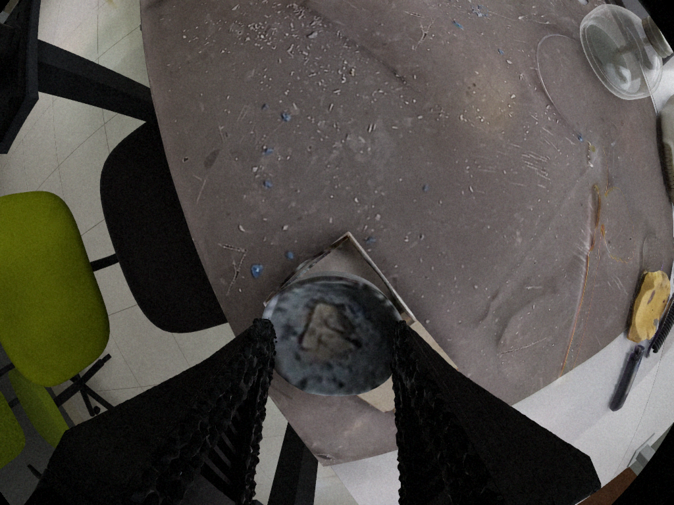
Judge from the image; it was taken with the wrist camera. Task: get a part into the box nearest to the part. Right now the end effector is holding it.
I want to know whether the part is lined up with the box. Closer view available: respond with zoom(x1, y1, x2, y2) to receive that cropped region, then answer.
zoom(100, 160, 410, 470)
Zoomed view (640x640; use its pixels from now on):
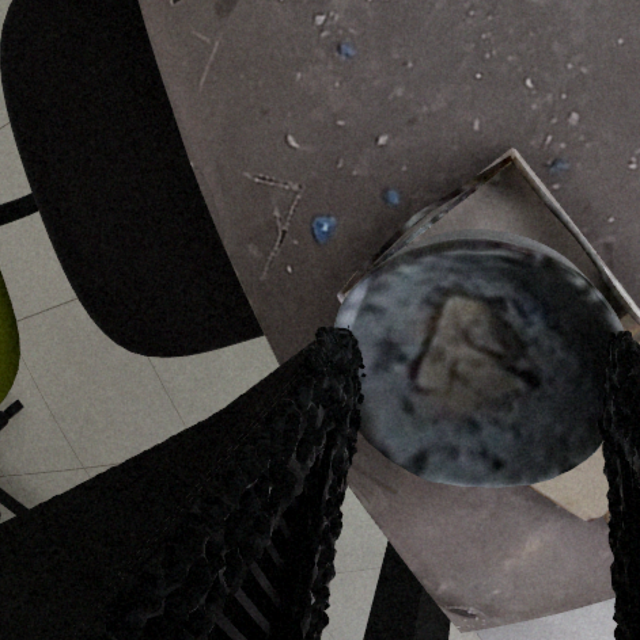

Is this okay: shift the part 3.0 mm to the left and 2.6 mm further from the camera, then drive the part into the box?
No. That move goes the wrong way. Shift the part 3.0 mm to the right and 2.6 mm further from the camera. Then push it straight in.

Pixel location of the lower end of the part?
x=479, y=348

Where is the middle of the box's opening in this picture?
x=496, y=319

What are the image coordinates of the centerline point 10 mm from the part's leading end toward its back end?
x=477, y=373

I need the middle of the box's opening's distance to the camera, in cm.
13.2 cm

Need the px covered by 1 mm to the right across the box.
4.5

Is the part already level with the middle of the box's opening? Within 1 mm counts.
no

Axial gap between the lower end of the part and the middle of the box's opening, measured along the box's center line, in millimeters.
20.3 mm
